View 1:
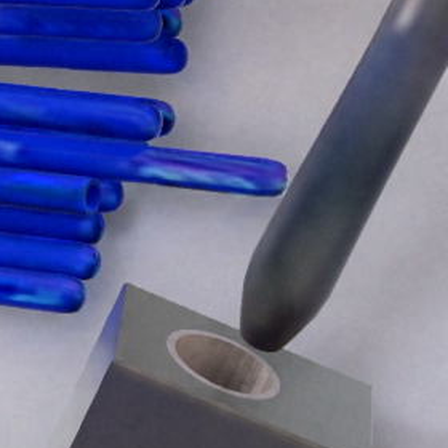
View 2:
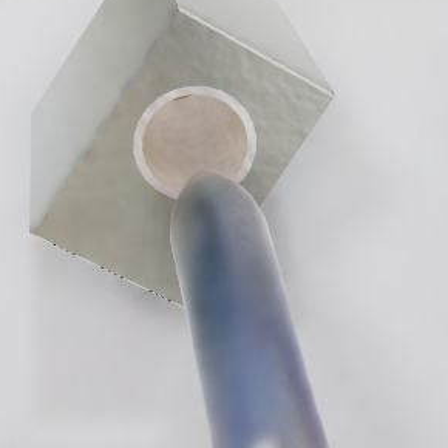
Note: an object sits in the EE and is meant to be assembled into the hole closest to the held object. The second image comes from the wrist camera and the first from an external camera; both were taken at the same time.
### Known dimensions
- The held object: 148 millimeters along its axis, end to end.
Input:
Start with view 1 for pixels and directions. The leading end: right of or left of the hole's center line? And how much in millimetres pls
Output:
Right, 3 mm
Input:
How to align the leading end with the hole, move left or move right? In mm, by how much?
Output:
Left, 3 mm
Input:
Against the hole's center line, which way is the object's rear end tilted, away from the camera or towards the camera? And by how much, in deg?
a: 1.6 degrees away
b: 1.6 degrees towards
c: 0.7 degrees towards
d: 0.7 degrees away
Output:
b
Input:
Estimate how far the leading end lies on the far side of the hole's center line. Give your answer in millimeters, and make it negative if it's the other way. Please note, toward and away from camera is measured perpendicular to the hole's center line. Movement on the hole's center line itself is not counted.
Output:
4
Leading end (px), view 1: (258, 343)
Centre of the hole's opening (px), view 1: (223, 363)
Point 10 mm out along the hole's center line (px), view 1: (252, 307)
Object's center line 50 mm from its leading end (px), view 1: (404, 54)
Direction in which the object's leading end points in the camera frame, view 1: [-0.38, 0.81, 0.45]
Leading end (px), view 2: (206, 188)
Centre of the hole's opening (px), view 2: (195, 144)
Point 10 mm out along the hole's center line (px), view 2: (206, 179)
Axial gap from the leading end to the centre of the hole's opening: 4 mm
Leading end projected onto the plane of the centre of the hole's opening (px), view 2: (203, 176)
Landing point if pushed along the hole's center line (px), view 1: (248, 363)
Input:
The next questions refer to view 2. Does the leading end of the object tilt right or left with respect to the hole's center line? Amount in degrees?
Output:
Right, 1.2 degrees
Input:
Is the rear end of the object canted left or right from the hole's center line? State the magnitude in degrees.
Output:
Left, 1.2 degrees
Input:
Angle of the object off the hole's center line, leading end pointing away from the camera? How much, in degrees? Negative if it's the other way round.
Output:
1.1
